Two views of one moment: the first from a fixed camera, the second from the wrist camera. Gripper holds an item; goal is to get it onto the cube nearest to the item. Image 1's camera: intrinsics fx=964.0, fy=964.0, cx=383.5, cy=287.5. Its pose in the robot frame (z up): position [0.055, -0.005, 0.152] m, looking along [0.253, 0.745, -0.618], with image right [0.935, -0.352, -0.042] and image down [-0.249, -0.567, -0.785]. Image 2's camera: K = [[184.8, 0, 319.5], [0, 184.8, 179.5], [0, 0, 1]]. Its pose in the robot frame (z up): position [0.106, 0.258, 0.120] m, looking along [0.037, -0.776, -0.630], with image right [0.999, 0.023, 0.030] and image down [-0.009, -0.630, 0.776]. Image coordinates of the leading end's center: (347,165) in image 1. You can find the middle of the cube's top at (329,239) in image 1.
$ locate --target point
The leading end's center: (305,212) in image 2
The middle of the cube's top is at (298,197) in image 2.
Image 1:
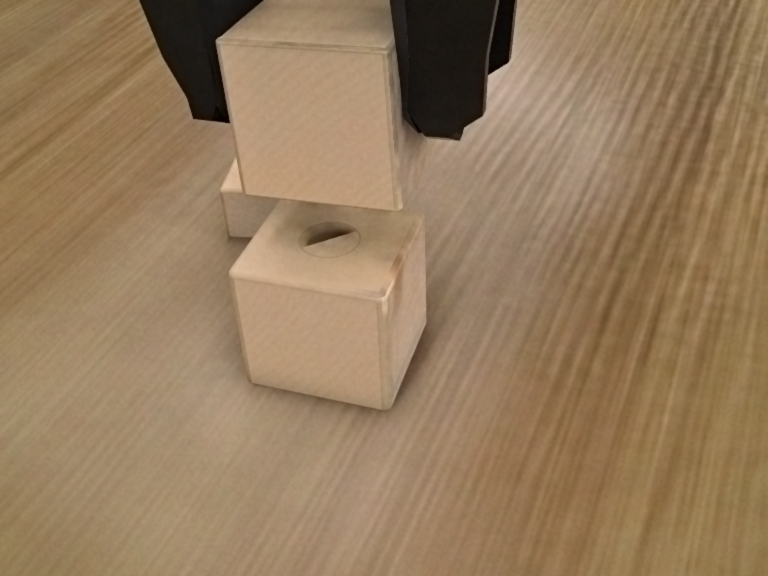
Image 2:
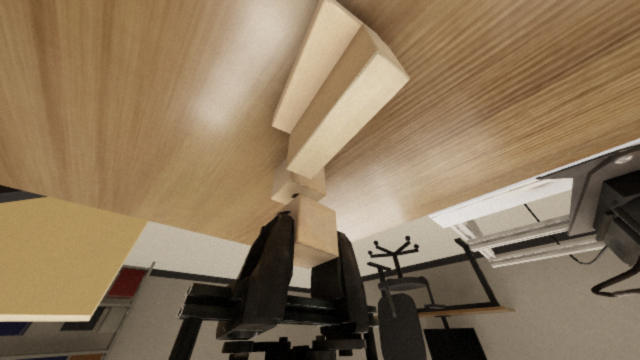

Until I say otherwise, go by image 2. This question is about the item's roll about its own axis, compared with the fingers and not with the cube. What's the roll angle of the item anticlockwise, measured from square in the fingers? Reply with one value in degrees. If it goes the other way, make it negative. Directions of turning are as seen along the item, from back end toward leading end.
-2.1
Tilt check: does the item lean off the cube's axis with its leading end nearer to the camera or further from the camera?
Further
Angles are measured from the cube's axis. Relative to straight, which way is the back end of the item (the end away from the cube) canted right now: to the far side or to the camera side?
Camera side
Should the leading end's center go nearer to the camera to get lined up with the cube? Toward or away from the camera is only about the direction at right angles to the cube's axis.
No
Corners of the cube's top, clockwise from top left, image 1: (283,189), (428,209), (383,298), (224,271)
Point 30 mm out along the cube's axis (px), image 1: (316,99)
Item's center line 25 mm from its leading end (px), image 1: (333,37)
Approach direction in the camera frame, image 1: [0.04, 0.79, 0.62]
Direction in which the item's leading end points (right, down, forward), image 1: [0.08, 0.81, 0.58]
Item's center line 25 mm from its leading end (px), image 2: (304,249)
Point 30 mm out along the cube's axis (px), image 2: (296,237)
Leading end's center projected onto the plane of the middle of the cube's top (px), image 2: (305,195)
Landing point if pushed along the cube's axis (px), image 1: (352,225)
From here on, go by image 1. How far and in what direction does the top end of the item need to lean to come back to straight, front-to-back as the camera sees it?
3.0° toward the camera
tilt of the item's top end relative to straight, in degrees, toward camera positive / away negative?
-3.0°
